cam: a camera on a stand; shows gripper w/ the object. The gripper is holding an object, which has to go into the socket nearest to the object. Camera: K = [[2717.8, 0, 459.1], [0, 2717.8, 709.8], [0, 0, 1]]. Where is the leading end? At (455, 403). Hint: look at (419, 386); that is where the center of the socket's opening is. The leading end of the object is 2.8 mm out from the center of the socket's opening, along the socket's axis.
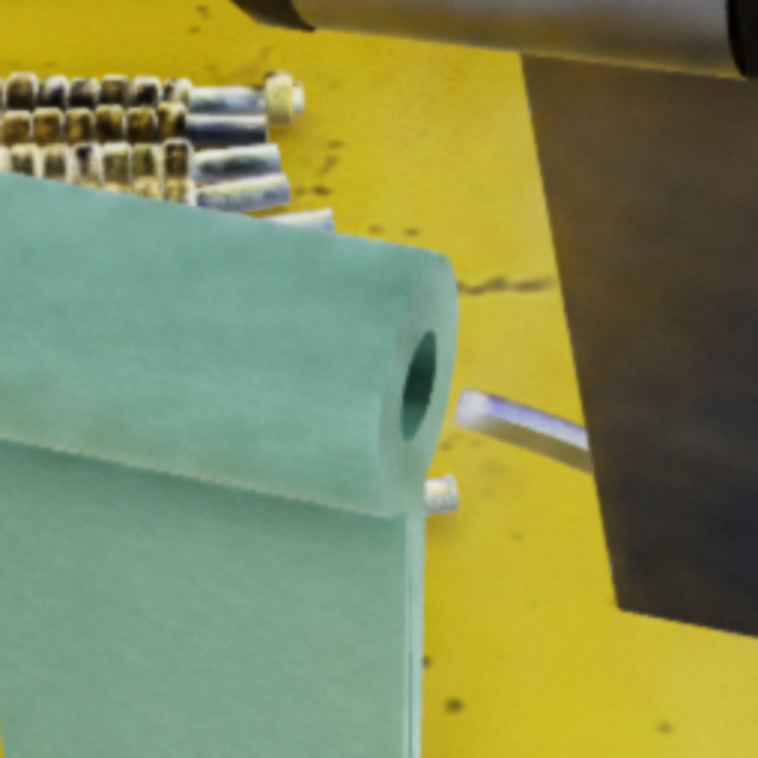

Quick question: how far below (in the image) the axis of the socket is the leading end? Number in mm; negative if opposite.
0.8
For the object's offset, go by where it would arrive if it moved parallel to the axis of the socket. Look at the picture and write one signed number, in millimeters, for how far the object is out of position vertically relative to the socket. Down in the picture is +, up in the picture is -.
+0.8 mm
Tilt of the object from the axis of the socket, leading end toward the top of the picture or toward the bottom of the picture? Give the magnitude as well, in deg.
11.0° up
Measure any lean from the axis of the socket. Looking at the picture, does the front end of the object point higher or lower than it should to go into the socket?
higher
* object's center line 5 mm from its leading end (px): (513, 427)
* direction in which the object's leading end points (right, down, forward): [-0.91, -0.39, 0.12]
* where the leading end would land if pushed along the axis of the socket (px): (421, 396)
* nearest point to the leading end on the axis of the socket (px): (453, 393)
